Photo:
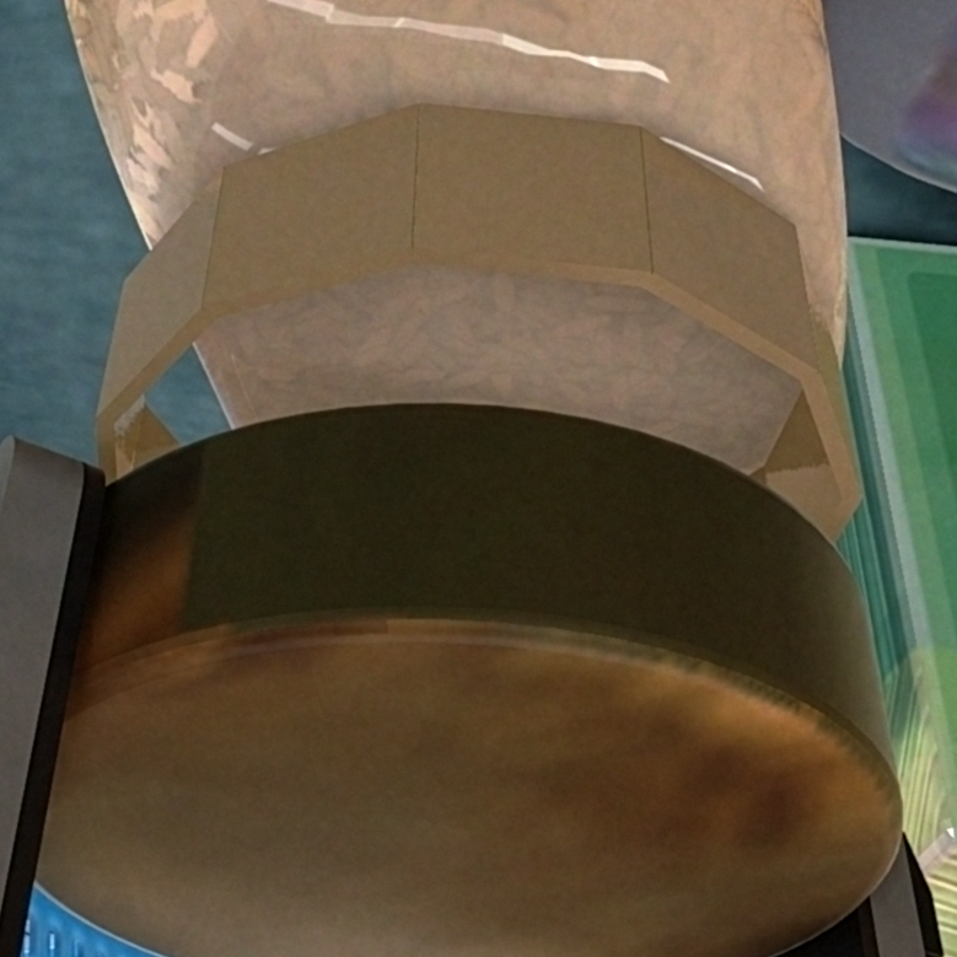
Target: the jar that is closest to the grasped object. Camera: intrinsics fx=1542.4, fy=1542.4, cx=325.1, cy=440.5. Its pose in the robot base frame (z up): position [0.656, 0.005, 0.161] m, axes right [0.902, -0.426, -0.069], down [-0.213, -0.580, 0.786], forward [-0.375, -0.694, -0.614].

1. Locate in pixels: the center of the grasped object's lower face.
(437, 655)
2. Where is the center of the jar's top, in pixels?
(465, 517)
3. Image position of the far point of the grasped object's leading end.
(435, 828)
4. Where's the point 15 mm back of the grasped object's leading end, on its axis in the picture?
(434, 831)
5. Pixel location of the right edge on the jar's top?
(849, 527)
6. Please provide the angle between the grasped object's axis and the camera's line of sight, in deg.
60 degrees
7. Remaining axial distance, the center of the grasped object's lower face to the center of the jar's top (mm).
7 mm
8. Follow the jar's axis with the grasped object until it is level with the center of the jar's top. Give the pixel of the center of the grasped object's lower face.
(439, 582)
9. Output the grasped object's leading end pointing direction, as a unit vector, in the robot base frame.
[-0.01, 0.00, -1.00]
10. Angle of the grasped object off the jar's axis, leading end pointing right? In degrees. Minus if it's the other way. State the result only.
-1
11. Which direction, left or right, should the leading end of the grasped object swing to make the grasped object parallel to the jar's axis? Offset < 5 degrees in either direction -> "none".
none
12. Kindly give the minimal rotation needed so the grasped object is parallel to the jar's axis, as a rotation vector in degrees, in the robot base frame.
[0, -1, 0]
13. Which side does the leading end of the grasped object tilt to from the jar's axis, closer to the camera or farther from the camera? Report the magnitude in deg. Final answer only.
0 degrees
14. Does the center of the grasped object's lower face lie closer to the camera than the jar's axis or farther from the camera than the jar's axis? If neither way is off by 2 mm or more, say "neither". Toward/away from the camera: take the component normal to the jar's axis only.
farther
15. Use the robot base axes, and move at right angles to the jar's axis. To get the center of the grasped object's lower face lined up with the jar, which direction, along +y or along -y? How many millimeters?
+y, 8 mm
